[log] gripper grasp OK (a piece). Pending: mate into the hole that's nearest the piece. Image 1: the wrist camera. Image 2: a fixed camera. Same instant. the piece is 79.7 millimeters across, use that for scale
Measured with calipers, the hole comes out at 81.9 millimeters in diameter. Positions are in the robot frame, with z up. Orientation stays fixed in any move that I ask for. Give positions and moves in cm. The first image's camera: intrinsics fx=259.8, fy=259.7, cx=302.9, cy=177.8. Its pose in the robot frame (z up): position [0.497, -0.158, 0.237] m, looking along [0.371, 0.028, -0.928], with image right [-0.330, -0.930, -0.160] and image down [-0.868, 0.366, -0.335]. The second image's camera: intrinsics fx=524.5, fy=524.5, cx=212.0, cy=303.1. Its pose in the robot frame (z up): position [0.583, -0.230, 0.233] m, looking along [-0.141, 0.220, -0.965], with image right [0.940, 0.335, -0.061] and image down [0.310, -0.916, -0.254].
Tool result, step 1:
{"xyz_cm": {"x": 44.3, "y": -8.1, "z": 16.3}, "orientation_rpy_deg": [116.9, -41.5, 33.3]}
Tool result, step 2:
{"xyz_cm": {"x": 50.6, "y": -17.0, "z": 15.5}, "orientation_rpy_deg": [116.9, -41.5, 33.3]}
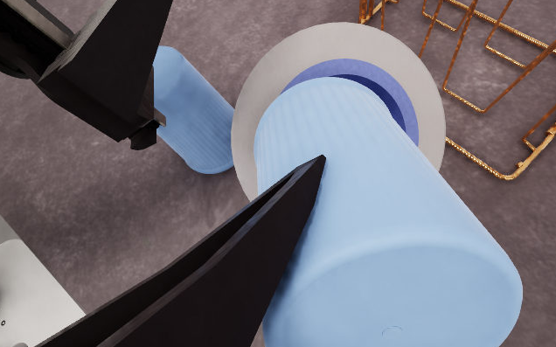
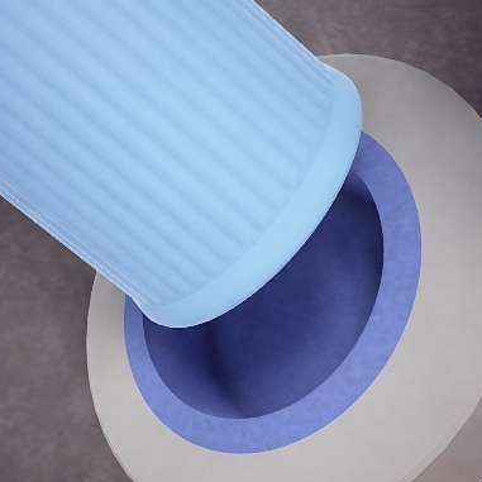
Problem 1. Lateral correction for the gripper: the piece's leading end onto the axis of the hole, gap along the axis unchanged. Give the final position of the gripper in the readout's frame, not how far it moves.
{"x": 50.5, "y": -18.7, "z": 15.2}
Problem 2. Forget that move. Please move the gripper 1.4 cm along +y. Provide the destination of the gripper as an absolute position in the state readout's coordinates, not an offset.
{"x": 50.6, "y": -15.6, "z": 15.5}
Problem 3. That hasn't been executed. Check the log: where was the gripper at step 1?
{"x": 44.3, "y": -8.1, "z": 16.3}
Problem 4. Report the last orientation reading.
[116.9, -41.5, 33.3]
